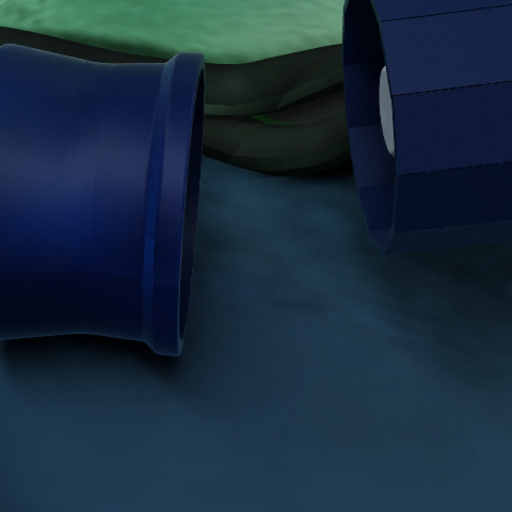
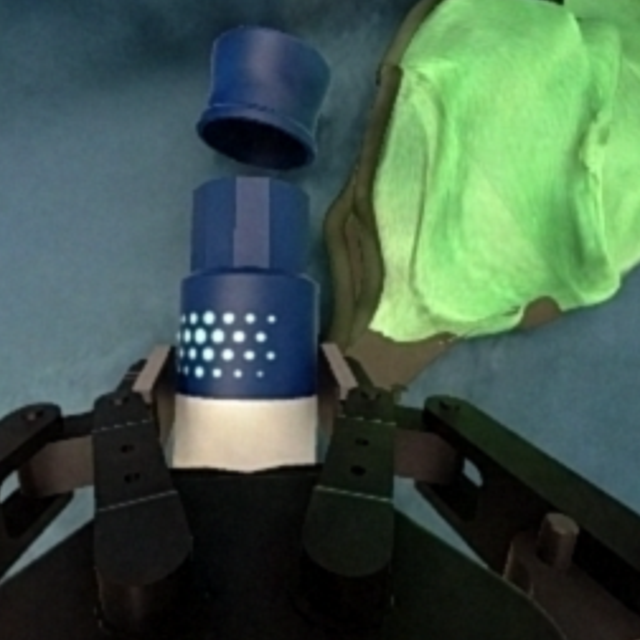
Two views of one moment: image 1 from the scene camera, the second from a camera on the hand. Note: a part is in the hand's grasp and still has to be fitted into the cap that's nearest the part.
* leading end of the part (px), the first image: [366, 114]
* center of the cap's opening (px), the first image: [192, 206]
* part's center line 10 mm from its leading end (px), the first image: [436, 105]
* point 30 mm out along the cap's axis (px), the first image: [388, 219]
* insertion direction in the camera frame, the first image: [-0.98, -0.08, 0.19]
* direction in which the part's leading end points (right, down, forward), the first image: [-0.99, 0.11, 0.11]
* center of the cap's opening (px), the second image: [255, 146]
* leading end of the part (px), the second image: [251, 198]
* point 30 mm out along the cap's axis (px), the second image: [239, 220]
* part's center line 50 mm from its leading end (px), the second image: [247, 337]
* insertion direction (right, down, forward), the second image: [0.22, -0.98, -0.02]
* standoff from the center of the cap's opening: 25 mm
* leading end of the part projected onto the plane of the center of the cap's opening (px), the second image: [266, 130]
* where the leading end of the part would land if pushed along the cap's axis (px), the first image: [197, 105]

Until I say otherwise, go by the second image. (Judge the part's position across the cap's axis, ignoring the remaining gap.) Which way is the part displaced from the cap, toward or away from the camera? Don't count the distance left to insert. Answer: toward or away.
toward

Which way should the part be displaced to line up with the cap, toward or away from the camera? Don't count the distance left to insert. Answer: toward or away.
away

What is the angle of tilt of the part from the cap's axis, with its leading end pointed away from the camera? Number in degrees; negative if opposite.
5

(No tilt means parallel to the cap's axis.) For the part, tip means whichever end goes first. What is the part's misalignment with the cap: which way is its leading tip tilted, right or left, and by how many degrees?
Left, 11 degrees

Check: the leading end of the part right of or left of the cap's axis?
right
